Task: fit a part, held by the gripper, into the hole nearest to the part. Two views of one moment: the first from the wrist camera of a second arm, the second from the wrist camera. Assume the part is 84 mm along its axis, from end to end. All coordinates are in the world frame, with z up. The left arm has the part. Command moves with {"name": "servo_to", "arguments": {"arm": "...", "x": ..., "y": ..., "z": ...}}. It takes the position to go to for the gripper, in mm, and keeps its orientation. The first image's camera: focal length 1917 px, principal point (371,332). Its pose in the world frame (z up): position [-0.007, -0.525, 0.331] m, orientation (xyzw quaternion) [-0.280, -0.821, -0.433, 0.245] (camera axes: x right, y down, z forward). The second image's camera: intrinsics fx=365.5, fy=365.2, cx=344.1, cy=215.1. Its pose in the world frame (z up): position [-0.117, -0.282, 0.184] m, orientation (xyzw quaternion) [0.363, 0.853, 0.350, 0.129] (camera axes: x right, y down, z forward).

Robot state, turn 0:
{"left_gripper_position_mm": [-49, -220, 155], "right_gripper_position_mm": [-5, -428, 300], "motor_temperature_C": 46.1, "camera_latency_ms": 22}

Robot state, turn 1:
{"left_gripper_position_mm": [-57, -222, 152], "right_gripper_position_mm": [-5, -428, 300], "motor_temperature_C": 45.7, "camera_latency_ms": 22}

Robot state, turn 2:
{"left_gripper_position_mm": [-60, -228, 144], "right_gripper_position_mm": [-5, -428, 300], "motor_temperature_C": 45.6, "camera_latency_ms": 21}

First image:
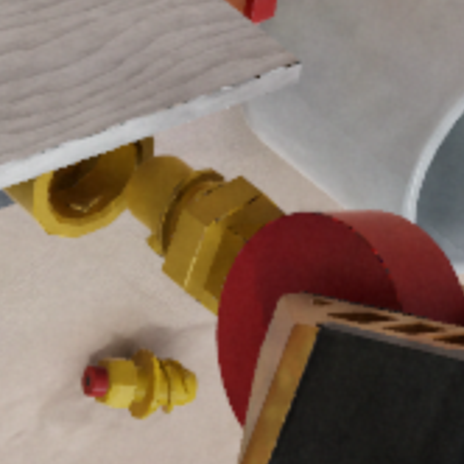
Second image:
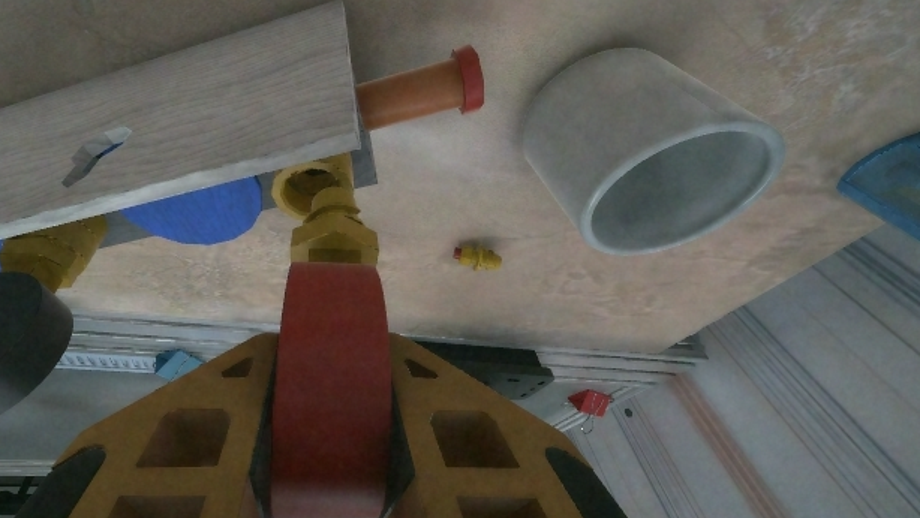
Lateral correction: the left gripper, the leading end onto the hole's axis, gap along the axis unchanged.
{"name": "servo_to", "arguments": {"arm": "left", "x": -53, "y": -231, "z": 144}}
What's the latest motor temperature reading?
45.6 C
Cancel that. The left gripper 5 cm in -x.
{"name": "servo_to", "arguments": {"arm": "left", "x": -110, "y": -228, "z": 144}}
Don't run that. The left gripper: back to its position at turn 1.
{"name": "servo_to", "arguments": {"arm": "left", "x": -57, "y": -222, "z": 152}}
